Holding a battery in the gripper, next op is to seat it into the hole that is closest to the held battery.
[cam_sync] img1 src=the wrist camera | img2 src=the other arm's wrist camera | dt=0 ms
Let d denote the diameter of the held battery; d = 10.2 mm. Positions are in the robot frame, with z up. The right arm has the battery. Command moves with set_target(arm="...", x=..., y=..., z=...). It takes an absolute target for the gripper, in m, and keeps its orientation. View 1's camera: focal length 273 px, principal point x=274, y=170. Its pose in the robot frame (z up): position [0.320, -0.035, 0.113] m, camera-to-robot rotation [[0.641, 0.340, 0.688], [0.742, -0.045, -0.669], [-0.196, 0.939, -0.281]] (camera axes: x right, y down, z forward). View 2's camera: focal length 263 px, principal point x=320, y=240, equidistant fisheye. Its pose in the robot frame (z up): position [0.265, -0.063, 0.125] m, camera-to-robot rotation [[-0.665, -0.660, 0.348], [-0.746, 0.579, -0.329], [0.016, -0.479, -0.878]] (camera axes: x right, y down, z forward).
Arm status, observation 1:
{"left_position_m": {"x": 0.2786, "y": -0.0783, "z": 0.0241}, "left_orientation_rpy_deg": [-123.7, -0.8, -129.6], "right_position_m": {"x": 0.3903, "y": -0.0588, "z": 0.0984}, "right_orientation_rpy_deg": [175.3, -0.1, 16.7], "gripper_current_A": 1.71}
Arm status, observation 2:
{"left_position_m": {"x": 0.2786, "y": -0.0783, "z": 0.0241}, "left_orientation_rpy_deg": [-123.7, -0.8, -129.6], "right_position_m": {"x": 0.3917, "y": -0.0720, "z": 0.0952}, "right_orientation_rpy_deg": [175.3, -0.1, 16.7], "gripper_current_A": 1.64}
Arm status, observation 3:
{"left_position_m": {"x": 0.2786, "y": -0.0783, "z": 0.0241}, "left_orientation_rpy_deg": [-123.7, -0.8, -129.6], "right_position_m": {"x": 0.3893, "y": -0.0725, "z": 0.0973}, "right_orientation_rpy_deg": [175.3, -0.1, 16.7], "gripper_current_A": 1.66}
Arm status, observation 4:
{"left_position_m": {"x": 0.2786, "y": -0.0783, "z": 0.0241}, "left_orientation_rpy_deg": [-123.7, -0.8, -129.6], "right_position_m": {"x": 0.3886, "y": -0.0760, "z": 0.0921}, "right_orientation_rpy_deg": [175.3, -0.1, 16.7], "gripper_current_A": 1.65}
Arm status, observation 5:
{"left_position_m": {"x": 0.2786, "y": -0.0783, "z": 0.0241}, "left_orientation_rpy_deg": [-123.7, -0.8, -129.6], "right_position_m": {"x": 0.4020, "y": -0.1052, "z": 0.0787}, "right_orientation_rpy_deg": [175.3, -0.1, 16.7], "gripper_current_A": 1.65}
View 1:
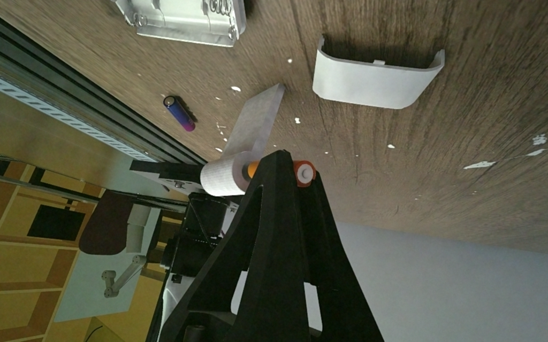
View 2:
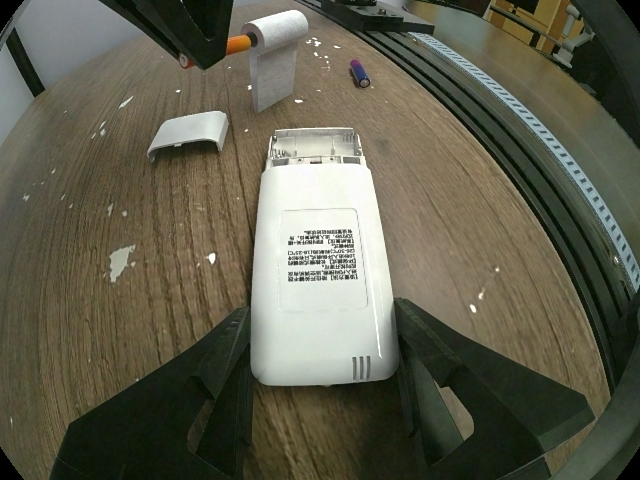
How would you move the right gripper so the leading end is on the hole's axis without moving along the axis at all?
set_target(arm="right", x=0.4019, y=-0.1052, z=0.0793)
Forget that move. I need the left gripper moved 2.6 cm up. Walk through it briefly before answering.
Now at {"x": 0.2786, "y": -0.0783, "z": 0.0241}
Move by {"x": 0.0000, "y": 0.0000, "z": 0.0260}
x: 0.2786 + 0.0000 = 0.2786
y: -0.0783 + 0.0000 = -0.0783
z: 0.0241 + 0.0260 = 0.0501
So: set_target(arm="left", x=0.2786, y=-0.0783, z=0.0501)
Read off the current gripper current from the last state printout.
1.65 A
